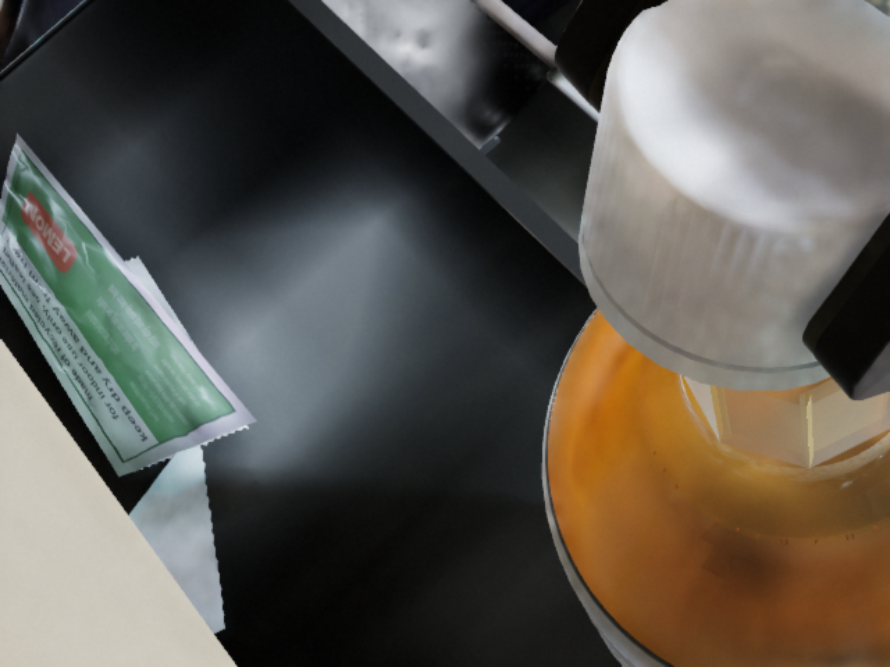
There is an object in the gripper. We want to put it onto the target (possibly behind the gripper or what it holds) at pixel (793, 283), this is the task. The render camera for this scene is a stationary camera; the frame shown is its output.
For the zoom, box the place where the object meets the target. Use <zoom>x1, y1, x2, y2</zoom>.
<zoom>370, 70, 890, 590</zoom>
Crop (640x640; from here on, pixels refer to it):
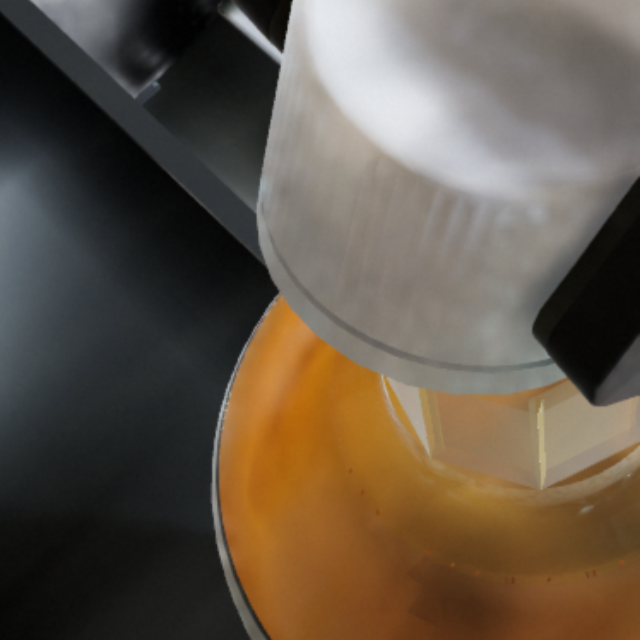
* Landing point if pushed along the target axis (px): (455, 266)
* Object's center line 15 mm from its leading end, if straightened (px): (445, 156)
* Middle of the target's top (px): (520, 262)

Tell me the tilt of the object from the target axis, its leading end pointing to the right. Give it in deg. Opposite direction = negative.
-13

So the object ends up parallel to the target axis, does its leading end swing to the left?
No
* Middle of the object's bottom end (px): (452, 232)
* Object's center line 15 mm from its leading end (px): (489, 113)

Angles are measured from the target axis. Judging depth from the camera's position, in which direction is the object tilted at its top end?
Away from the camera's position

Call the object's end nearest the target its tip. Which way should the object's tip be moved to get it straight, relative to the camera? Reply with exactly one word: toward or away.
away
